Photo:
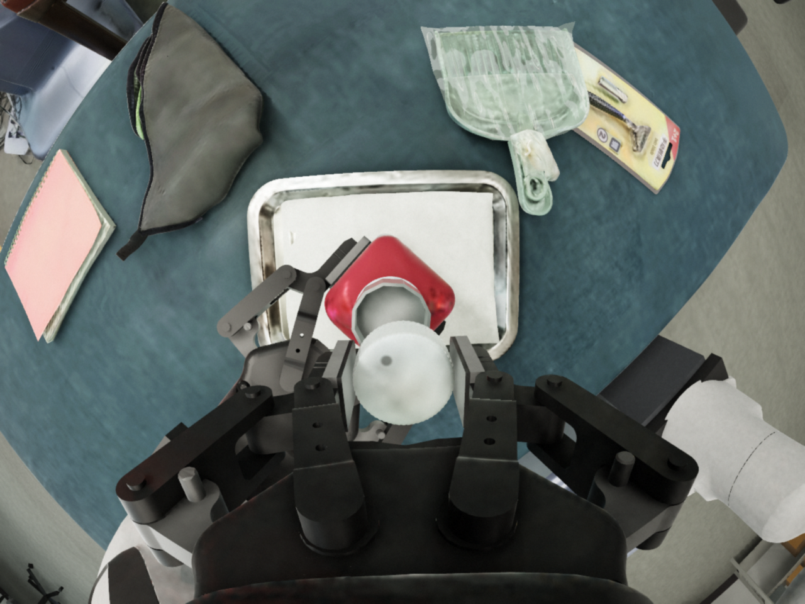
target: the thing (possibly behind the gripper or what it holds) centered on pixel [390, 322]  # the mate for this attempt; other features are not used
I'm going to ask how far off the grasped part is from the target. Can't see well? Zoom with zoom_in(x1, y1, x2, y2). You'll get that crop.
zoom_in(290, 180, 540, 430)
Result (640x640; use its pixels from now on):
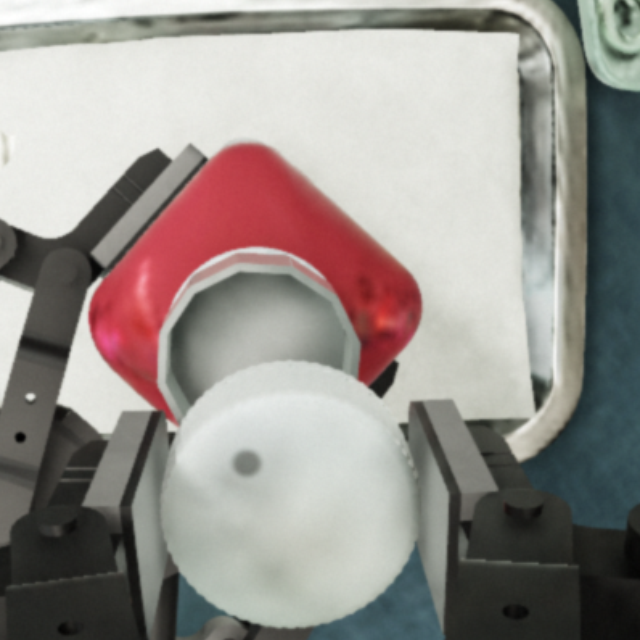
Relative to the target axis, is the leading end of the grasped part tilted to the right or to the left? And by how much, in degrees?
1 degree right
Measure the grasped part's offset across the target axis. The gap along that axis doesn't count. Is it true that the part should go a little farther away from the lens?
No
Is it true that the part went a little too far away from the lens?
Yes
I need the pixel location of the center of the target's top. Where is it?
(258, 364)
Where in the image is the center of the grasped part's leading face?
(288, 475)
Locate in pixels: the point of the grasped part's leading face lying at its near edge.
(279, 358)
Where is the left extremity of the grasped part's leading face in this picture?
(168, 483)
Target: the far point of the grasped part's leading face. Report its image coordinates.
(297, 581)
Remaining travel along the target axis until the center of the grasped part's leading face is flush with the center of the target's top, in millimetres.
Unclear from nearly end-on: roughly 0 to 16 mm. A look from the side would settle it.
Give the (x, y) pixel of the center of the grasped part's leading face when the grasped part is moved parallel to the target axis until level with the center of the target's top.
(287, 464)
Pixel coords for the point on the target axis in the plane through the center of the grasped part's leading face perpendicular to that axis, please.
(258, 372)
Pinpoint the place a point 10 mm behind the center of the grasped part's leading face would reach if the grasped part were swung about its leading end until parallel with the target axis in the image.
(291, 497)
